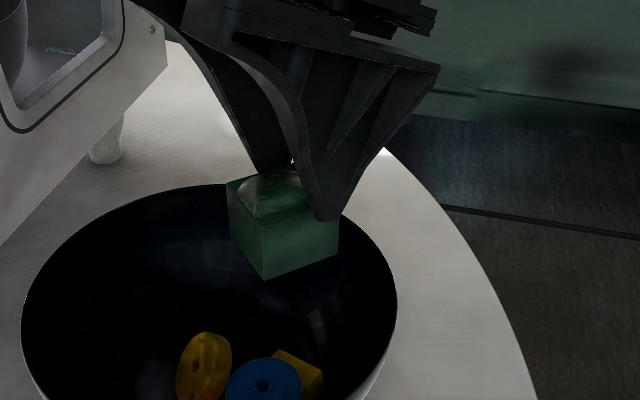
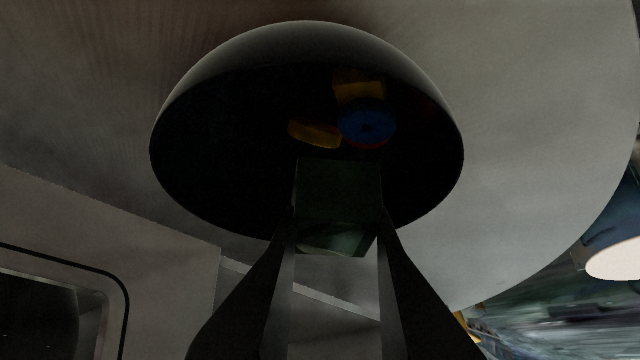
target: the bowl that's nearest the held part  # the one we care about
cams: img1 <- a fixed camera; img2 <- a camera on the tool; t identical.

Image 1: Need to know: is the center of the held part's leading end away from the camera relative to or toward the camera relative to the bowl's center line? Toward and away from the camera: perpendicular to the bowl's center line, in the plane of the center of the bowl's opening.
Away
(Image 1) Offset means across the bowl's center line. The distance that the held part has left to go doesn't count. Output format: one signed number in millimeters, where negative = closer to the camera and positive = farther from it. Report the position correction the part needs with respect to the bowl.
-4
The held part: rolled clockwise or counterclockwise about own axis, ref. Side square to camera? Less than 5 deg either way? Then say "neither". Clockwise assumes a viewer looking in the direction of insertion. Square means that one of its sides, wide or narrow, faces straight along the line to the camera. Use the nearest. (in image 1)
Counterclockwise
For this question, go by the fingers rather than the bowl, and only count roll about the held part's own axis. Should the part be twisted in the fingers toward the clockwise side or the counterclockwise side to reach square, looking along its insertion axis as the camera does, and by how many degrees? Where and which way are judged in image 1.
the counterclockwise side, 10 degrees
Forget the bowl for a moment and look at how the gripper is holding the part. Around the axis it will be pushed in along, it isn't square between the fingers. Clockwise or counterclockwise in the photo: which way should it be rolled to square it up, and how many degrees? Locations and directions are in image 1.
counterclockwise, 10 degrees
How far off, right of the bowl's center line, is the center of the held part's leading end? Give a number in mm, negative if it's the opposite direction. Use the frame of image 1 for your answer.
32
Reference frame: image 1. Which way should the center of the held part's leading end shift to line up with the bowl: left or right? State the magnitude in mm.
Left, 32 mm
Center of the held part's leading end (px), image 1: (283, 244)
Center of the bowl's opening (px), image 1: (215, 287)
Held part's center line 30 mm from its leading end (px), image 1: (281, 191)
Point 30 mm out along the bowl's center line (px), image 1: (211, 237)
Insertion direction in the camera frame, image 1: [-0.03, 0.81, 0.59]
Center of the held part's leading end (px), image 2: (332, 182)
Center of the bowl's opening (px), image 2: (307, 180)
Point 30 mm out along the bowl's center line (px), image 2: (306, 227)
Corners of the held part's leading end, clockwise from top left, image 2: (297, 155), (379, 162), (361, 204), (291, 198)
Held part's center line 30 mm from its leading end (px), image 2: (332, 239)
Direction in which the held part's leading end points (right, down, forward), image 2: [0.01, -0.84, 0.54]
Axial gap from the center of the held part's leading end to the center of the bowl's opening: 21 mm
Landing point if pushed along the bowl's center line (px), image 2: (331, 148)
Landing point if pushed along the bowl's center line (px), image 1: (283, 277)
